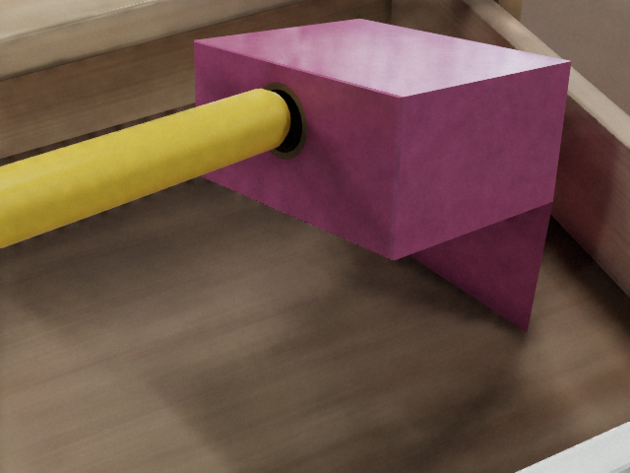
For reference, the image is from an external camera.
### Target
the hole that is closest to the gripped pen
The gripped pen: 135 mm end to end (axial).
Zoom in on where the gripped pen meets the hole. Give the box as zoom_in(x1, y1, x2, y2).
zoom_in(100, 0, 380, 280)
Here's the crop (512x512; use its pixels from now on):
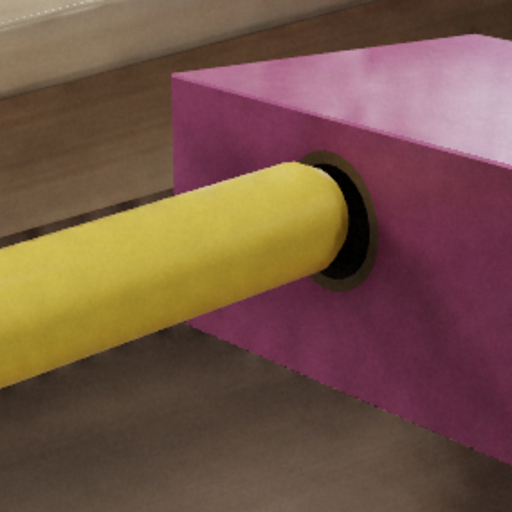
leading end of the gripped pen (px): x=318, y=210
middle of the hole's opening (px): x=330, y=222
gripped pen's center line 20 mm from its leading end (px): x=199, y=250
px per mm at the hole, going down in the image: 7.7
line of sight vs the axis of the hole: 51°
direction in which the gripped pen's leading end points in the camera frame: [0.71, -0.33, 0.63]
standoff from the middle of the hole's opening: 0.12 cm
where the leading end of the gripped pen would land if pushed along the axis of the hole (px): x=325, y=209
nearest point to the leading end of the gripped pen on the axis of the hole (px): x=322, y=223
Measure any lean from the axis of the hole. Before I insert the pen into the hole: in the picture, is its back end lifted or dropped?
Dropped
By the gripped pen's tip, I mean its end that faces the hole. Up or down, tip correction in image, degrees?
Down 5°
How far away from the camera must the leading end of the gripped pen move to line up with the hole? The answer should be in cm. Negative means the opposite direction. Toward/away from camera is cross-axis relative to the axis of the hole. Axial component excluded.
-0.03
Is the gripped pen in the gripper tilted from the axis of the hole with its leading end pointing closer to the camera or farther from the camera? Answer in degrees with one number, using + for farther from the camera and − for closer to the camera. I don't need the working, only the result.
1
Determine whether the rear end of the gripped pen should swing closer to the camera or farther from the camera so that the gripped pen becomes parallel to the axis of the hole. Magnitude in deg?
1° farther
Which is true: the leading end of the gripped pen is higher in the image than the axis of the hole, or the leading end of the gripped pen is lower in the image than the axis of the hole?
higher
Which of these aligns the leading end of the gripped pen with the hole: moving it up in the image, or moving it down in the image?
down
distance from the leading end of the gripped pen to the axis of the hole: 0.18 cm
